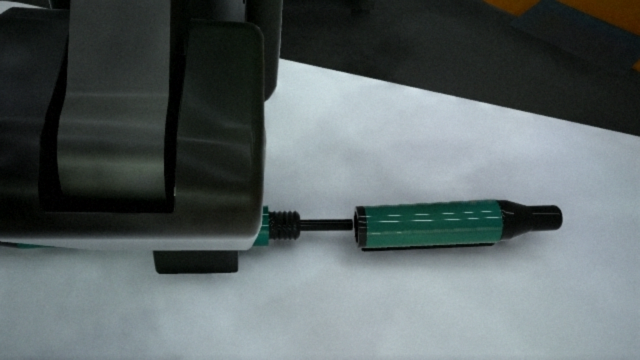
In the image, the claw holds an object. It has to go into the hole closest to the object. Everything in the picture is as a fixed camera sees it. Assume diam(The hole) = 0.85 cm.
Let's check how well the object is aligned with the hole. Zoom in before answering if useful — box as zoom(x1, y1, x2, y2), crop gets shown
zoom(250, 160, 390, 300)
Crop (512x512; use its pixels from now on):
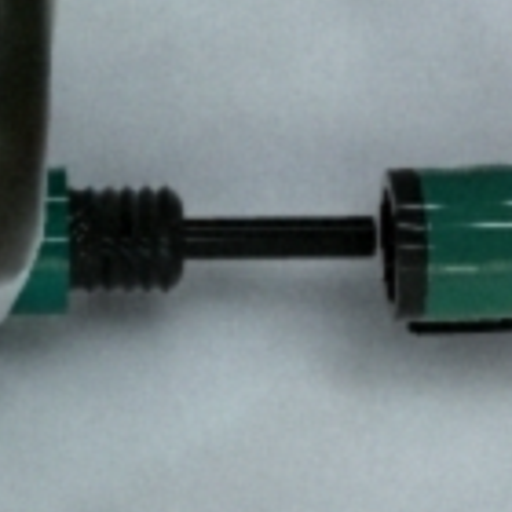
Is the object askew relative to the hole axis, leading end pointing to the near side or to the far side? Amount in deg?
3° to the far side
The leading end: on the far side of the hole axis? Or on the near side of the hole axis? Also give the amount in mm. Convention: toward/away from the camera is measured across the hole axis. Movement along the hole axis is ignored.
Unclear from this view: probably between 1.0 mm to the far side and 12.0 mm to the far side. A closer look or another angle would help.
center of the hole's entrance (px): [389, 246]
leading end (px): [373, 237]
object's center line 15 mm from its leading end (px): [175, 239]
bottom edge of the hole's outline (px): [392, 305]
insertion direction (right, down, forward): [1.00, -0.05, 0.06]
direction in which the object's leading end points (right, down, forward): [0.99, 0.00, 0.11]
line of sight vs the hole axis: 83°
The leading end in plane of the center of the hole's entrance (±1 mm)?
yes
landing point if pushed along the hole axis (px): [381, 236]
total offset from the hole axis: 4.6 mm
